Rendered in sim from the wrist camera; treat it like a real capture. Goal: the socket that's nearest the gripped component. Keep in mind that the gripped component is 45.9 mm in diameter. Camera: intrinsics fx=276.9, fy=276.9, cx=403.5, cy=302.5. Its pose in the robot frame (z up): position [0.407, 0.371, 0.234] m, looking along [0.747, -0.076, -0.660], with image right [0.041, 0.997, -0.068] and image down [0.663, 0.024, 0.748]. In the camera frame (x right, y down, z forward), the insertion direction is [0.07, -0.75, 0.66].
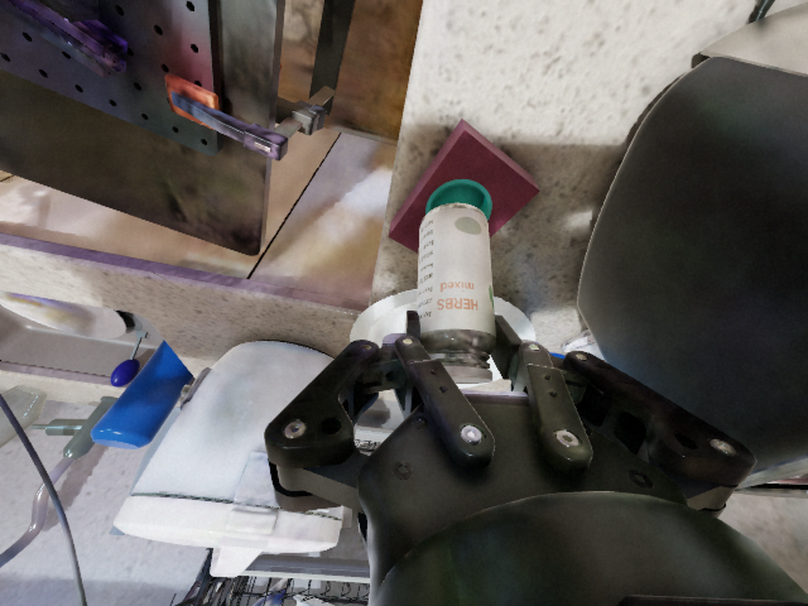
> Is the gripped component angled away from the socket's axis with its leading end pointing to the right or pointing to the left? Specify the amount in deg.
right, 4°

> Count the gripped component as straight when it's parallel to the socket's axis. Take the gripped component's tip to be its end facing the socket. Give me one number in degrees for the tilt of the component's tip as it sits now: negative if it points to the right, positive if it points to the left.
-4°

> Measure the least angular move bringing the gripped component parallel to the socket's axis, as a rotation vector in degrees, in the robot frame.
[0, -20, 0]

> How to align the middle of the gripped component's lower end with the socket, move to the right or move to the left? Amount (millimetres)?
right, 5 mm

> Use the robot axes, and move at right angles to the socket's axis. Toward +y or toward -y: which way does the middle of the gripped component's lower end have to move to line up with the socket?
+y

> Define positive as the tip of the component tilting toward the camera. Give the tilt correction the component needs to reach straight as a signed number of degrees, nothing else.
-20

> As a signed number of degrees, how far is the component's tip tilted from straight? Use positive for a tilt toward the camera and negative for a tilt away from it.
+20°

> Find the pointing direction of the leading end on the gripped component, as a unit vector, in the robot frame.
[-0.35, 0.00, -0.94]

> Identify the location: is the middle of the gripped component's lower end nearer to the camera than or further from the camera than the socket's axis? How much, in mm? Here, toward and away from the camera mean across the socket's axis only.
nearer, 14 mm

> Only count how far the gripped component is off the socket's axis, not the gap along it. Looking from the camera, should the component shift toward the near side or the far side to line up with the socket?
Far side

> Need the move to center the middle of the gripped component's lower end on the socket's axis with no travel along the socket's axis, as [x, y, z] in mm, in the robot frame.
[13.1, 7.2, 0.0]

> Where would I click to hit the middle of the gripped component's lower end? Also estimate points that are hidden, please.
[453, 223]

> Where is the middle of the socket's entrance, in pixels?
[458, 211]

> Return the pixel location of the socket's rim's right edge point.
[487, 206]

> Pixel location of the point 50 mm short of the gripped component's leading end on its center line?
[454, 289]

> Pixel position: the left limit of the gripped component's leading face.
[422, 226]

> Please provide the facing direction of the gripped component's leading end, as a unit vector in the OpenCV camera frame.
[0.05, -0.93, 0.36]

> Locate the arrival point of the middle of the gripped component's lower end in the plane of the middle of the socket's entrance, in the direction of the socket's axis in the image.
[450, 196]
